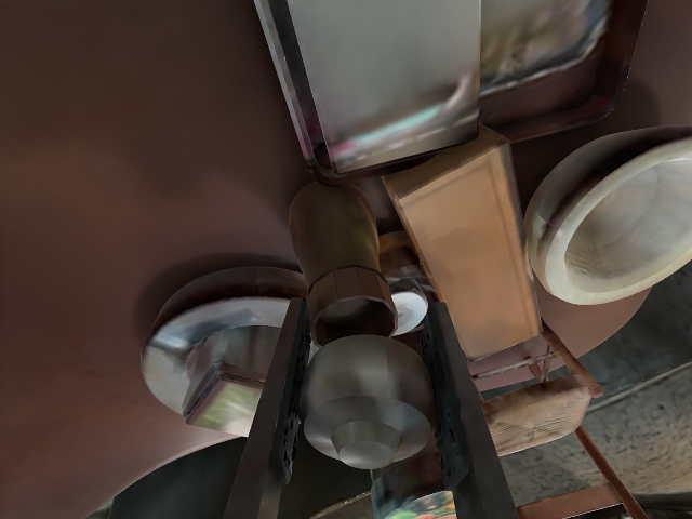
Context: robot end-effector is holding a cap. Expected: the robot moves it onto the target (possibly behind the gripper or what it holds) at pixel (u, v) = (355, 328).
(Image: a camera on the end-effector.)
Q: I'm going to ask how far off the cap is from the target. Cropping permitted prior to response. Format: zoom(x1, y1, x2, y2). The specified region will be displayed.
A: zoom(170, 209, 480, 519)
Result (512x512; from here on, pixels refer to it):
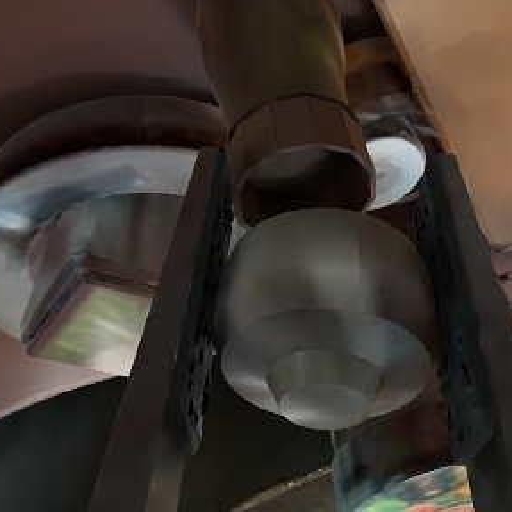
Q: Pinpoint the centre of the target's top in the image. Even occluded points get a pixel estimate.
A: (305, 197)
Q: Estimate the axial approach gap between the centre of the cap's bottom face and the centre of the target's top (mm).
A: 24
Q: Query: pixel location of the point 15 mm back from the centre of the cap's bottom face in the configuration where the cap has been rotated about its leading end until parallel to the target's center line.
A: (340, 346)
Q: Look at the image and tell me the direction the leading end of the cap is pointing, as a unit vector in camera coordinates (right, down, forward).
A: [0.05, -0.55, 0.83]
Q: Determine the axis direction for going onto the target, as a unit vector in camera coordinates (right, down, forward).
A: [-0.15, -0.59, 0.79]
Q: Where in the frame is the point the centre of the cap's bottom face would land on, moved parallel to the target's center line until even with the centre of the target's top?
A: (305, 190)
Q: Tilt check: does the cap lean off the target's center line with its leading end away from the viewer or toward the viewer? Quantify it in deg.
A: 5° away
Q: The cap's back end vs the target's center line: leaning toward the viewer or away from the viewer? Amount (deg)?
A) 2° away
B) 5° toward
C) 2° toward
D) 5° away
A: B
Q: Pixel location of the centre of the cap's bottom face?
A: (324, 276)
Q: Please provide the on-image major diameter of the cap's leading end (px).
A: 198
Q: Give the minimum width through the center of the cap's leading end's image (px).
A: 125
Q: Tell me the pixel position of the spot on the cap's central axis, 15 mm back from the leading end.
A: (324, 344)
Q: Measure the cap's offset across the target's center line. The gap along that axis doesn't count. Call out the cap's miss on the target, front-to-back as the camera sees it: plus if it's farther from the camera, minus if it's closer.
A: -3 mm
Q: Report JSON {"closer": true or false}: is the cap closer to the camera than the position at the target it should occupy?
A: {"closer": true}
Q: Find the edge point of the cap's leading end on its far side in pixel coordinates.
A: (335, 332)
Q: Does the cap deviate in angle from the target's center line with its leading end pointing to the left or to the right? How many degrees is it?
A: 10° right
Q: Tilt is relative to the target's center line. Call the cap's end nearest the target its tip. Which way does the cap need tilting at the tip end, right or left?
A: Left
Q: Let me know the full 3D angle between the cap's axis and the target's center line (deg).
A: 11
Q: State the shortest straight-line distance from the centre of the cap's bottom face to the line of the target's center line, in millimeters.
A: 3
